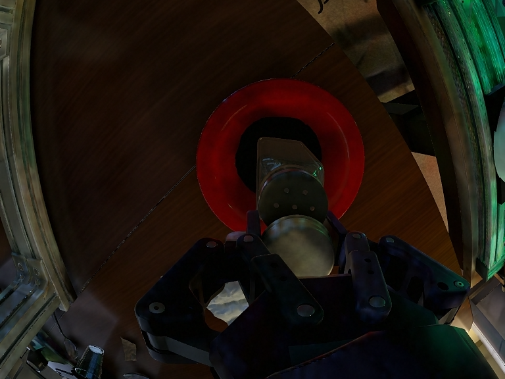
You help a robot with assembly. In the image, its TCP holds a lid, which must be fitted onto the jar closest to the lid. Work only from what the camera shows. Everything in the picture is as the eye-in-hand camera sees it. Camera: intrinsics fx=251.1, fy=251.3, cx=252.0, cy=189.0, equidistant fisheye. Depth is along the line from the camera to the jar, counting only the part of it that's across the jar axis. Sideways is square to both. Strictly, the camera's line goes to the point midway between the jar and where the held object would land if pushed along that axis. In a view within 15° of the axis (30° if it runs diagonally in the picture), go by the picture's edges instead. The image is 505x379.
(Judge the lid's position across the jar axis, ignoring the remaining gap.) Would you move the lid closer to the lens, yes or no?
Yes
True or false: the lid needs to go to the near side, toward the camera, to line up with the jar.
True
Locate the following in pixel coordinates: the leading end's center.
[296, 250]
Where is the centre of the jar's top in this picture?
[294, 207]
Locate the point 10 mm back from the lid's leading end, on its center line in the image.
[299, 259]
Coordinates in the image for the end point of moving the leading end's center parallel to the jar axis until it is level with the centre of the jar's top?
[294, 245]
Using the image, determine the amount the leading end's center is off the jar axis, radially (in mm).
25.5 mm
